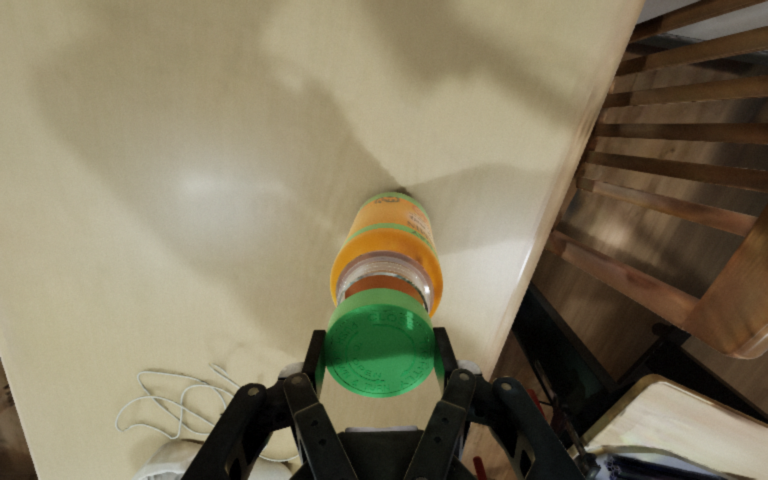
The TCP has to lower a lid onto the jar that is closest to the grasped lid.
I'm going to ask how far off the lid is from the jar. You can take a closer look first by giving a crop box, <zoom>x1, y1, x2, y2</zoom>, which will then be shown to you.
<zoom>300, 250, 500, 450</zoom>
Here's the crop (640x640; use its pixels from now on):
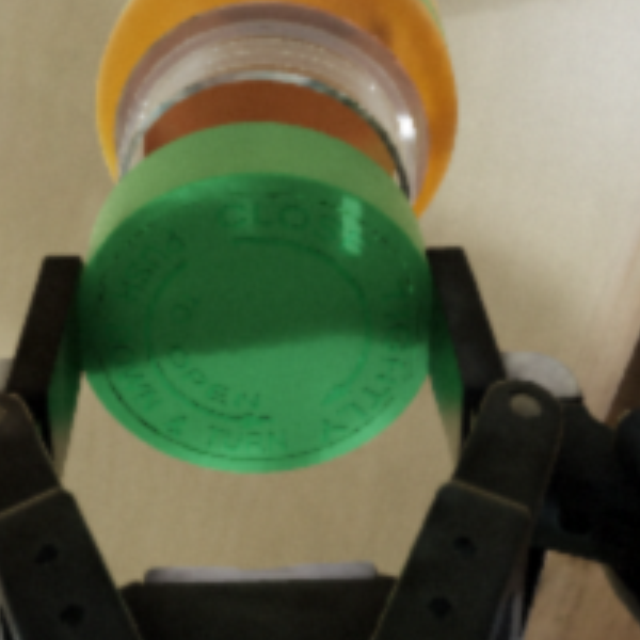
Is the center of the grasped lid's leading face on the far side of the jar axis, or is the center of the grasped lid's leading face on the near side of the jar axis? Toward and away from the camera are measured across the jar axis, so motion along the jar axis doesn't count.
Far side
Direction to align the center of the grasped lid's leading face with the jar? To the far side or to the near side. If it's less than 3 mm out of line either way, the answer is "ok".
Near side
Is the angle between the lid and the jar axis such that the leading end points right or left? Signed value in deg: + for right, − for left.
-4
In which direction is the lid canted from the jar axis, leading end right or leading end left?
Left
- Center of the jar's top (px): [262, 203]
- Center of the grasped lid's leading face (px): [256, 272]
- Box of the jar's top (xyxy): [117, 71, 410, 323]
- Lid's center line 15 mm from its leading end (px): [257, 321]
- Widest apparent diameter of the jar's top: 293 px
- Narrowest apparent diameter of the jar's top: 250 px
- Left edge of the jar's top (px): [115, 186]
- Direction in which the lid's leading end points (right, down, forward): [-0.02, -0.34, 0.94]
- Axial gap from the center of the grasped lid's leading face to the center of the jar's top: 7 mm
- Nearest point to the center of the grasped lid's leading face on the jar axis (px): [260, 223]
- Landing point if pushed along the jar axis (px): [259, 250]
